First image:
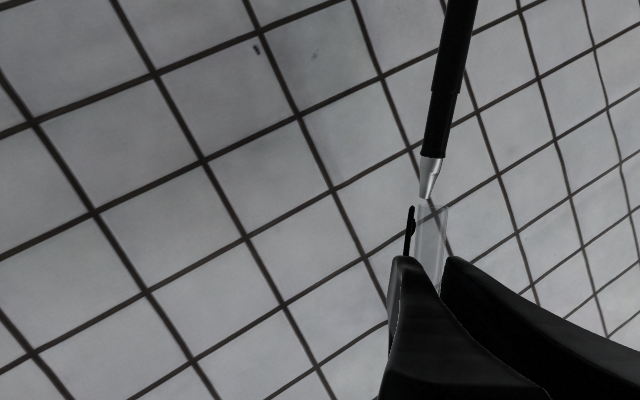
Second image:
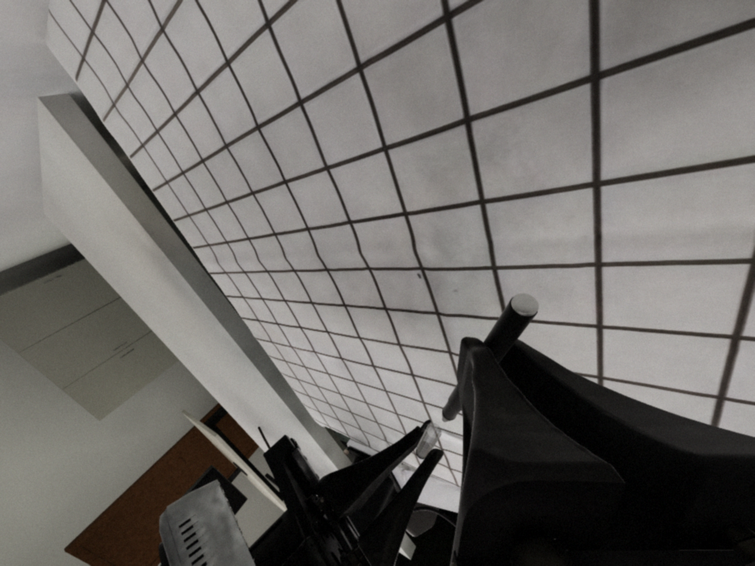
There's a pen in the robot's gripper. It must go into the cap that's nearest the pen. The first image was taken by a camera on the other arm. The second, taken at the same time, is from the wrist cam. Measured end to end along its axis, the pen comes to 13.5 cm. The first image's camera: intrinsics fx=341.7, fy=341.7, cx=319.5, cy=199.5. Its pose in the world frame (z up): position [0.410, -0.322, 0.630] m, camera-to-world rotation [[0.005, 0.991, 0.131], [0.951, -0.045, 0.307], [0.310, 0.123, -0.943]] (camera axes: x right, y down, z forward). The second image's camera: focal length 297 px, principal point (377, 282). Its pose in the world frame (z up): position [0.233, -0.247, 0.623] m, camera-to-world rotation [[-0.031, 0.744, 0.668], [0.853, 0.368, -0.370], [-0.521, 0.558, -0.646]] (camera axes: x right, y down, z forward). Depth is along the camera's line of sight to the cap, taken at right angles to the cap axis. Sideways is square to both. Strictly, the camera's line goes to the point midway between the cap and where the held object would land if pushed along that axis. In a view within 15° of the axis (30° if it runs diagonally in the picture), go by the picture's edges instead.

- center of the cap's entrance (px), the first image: (433, 205)
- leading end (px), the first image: (423, 198)
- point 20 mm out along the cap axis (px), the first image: (438, 145)
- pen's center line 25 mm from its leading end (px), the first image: (437, 128)
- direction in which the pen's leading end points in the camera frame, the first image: [-0.11, 0.96, 0.27]
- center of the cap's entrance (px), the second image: (433, 430)
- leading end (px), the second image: (444, 419)
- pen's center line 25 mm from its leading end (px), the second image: (452, 408)
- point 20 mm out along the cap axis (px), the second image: (441, 417)
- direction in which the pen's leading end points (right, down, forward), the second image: [0.00, 0.62, 0.79]
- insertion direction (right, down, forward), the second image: [-0.08, 0.72, 0.69]
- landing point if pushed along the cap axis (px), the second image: (444, 420)
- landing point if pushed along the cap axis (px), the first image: (423, 202)

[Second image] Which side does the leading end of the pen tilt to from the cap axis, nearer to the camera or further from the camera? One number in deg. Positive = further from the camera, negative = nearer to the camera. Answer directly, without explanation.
9

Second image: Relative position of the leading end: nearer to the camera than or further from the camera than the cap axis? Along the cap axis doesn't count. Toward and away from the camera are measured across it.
further

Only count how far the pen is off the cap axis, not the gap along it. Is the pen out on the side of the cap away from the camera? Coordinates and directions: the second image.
Yes

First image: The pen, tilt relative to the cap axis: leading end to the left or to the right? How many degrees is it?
6 deg left

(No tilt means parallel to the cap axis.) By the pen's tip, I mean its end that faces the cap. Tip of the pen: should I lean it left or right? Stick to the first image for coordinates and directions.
Right.

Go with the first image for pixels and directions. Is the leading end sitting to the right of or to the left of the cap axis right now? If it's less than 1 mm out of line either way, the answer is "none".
left

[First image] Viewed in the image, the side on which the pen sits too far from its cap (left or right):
Left
